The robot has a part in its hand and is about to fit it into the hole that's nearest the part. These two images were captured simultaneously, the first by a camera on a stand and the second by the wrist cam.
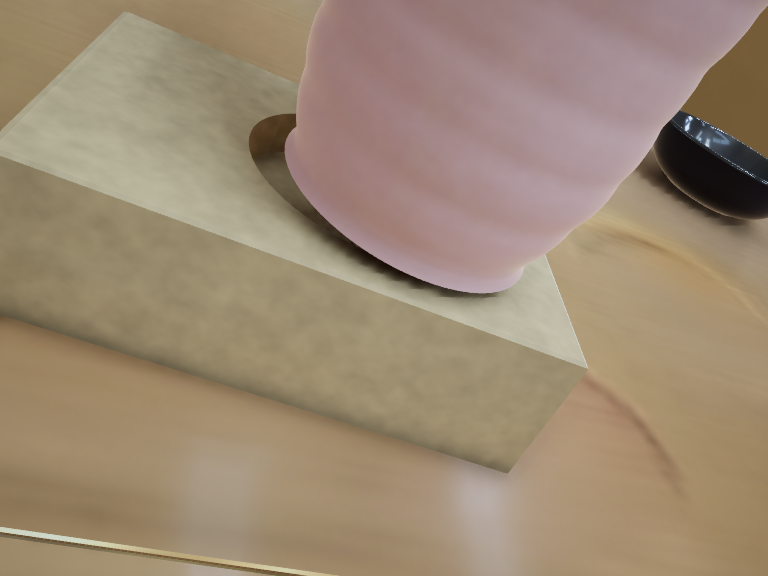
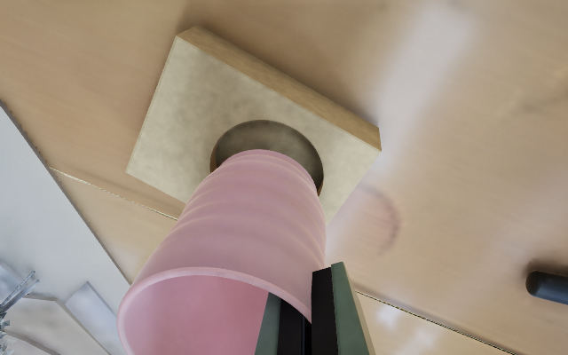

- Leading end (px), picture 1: (405, 205)
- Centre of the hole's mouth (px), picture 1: (379, 186)
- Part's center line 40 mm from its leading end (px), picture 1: (502, 46)
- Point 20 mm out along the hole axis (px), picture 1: (416, 111)
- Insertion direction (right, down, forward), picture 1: [-0.41, 0.76, 0.50]
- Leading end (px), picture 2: (264, 194)
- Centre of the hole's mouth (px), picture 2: (265, 174)
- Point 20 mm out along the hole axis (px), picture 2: (258, 192)
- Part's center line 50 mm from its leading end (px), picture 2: (246, 256)
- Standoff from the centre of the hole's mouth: 2.7 mm
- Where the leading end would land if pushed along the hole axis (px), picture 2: (265, 192)
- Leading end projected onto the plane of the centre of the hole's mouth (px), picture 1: (400, 215)
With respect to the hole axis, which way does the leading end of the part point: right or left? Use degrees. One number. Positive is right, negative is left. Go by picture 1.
-3
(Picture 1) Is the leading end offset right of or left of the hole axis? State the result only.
Right
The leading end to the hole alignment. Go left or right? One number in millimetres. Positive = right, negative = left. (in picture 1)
-7.3
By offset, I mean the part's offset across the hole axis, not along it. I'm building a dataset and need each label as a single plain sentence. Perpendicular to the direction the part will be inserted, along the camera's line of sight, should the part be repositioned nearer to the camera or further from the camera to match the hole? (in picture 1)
It should be repositioned further from the camera.
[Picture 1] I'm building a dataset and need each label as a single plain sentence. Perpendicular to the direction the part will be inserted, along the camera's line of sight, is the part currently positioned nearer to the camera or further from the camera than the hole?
It is positioned nearer to the camera.
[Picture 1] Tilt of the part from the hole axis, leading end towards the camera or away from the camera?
Away
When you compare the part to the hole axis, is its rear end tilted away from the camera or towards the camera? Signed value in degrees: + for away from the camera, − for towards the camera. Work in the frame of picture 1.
-2
